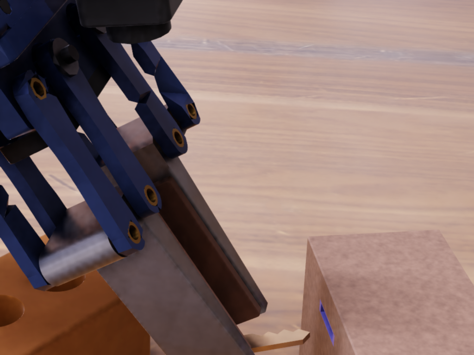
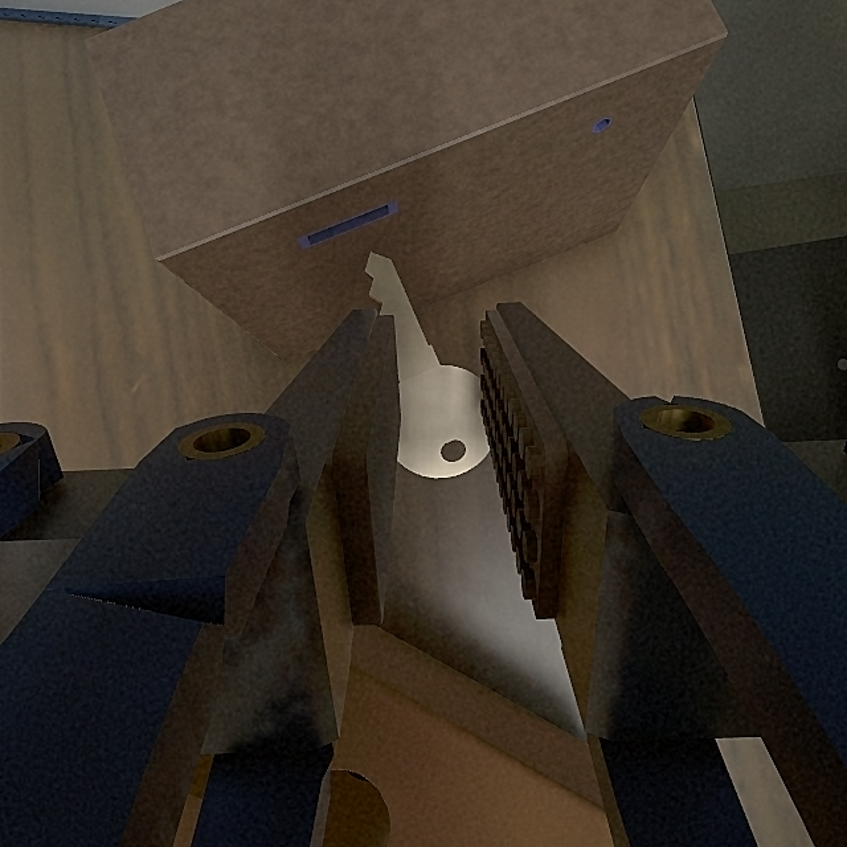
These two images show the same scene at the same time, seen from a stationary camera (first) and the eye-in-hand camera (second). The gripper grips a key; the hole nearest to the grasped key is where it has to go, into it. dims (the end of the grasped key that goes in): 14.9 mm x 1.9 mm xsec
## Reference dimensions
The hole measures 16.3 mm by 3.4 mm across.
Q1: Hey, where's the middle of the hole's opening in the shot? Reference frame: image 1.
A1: x=326, y=322

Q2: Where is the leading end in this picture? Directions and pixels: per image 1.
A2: x=310, y=334

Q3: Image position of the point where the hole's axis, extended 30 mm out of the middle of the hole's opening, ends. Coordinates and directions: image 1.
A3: x=232, y=328

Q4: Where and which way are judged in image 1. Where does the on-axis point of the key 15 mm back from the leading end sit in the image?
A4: x=262, y=342

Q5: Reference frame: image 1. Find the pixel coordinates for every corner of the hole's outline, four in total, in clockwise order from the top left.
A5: x=321, y=303, x=333, y=333, x=332, y=342, x=320, y=311

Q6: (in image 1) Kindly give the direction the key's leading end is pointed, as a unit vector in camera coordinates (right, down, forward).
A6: [0.98, -0.13, 0.12]

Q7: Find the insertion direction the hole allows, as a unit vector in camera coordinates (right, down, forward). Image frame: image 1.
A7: [0.99, -0.04, 0.15]

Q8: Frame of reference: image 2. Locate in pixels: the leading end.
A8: x=372, y=253

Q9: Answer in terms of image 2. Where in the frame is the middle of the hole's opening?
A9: x=348, y=225

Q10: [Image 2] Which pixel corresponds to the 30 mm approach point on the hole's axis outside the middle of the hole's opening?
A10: x=404, y=368

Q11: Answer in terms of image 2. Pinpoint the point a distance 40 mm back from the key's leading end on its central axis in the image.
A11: x=450, y=446

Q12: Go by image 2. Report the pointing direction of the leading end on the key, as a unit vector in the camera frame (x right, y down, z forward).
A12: [-0.37, -0.93, 0.06]

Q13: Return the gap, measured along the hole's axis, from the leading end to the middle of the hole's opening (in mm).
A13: 5.6 mm

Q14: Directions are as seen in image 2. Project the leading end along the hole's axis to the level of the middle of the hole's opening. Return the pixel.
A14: x=362, y=227

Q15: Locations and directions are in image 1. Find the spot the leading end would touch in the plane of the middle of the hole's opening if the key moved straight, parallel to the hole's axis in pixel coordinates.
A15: x=327, y=333

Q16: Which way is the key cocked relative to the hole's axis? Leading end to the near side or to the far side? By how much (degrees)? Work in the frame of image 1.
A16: near side, 3°

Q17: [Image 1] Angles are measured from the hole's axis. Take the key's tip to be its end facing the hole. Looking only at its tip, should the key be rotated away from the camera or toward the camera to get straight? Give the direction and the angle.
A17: Away from the camera, 3°

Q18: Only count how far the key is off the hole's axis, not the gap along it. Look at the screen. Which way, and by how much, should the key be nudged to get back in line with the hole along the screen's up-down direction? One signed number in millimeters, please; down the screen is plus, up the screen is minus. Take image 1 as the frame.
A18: -3.6 mm

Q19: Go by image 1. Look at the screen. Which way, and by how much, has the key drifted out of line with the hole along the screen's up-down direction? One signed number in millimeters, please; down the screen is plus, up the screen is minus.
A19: +3.6 mm

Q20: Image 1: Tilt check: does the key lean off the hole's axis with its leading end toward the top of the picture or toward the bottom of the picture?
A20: up

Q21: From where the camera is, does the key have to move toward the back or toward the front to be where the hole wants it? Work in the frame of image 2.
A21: front
